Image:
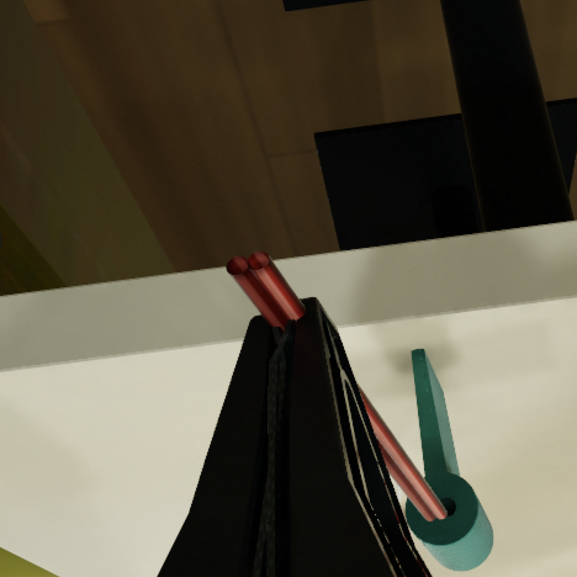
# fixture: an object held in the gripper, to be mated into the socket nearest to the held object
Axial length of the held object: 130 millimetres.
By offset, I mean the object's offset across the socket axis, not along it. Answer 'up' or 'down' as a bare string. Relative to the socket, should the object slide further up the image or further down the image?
up
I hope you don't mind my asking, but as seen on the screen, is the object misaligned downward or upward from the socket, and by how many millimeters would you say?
Downward, 5.2 mm
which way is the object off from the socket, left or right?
right
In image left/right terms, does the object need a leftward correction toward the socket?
Yes
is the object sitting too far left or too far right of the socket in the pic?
too far right
